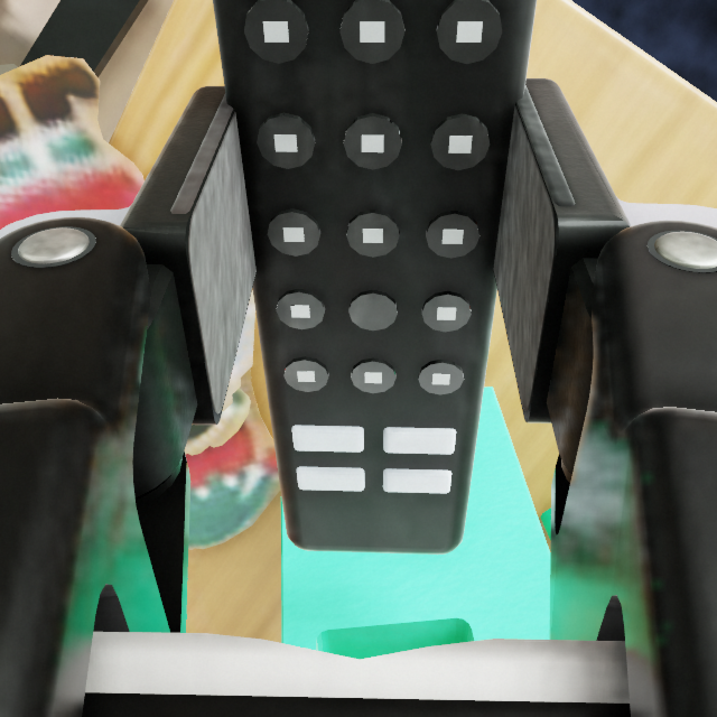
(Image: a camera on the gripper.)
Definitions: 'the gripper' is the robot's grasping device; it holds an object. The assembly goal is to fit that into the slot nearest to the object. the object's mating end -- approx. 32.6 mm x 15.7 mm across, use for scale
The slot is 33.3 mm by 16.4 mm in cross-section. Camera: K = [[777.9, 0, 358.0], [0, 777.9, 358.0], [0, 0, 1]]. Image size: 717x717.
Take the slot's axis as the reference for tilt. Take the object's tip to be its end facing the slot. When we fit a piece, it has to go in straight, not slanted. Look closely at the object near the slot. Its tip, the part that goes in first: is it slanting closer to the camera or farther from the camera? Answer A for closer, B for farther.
B
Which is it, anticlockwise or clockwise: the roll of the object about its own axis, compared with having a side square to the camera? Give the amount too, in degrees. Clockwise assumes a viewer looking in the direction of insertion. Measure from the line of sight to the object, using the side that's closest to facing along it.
2° clockwise
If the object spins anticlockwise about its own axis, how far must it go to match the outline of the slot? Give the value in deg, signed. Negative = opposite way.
+7
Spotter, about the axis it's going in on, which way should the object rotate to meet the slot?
Counterclockwise
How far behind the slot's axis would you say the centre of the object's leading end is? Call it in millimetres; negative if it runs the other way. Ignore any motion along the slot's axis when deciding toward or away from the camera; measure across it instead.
+9
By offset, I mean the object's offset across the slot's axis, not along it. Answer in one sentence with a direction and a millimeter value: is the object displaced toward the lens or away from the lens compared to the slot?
It is displaced 9 mm away from the lens.
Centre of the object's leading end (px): [375, 523]
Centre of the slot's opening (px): [397, 658]
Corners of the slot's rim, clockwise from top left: [314, 630], [469, 616], [485, 688], [318, 704]
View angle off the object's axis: 35°
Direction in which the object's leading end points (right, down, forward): [0.02, 0.73, 0.69]
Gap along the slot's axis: 31 mm
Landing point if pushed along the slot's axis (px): [377, 619]
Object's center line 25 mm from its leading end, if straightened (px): [372, 426]
